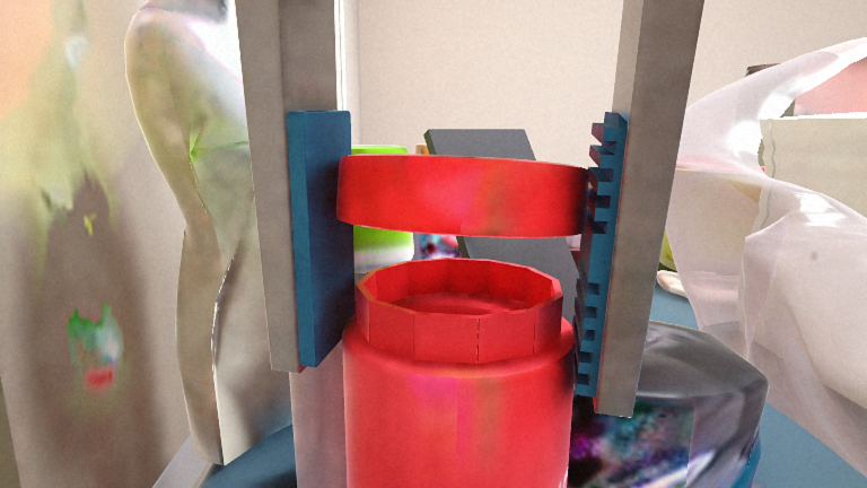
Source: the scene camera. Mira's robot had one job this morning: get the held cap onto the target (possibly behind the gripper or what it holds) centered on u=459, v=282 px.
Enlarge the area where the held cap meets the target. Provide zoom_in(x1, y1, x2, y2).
zoom_in(270, 90, 630, 450)
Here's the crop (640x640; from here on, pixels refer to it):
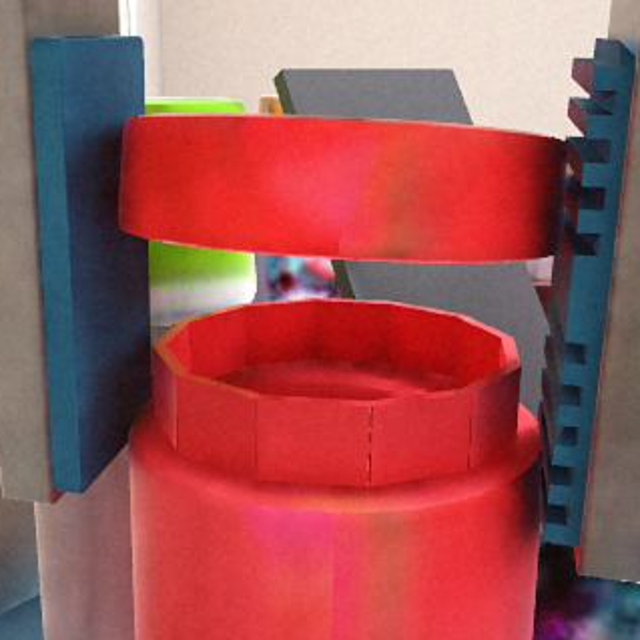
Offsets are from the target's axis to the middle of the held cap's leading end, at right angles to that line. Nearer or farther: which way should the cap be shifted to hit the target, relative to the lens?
Farther
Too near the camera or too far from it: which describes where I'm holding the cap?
Too near the camera.
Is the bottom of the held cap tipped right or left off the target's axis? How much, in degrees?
Left, 2°
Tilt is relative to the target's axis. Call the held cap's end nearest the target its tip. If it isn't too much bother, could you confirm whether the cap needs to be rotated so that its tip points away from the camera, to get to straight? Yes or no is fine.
Yes
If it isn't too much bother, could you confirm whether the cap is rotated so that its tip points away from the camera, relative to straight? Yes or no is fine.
No
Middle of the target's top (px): (336, 341)
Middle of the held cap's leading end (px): (336, 240)
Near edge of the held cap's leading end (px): (337, 261)
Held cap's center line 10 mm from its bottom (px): (342, 148)
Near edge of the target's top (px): (335, 406)
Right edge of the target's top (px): (518, 345)
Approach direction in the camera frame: [-0.01, 0.98, 0.21]
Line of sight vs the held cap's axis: 86°
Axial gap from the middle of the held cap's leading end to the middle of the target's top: 12.0 mm
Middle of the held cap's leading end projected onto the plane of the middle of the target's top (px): (335, 345)
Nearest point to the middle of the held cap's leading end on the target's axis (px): (338, 237)
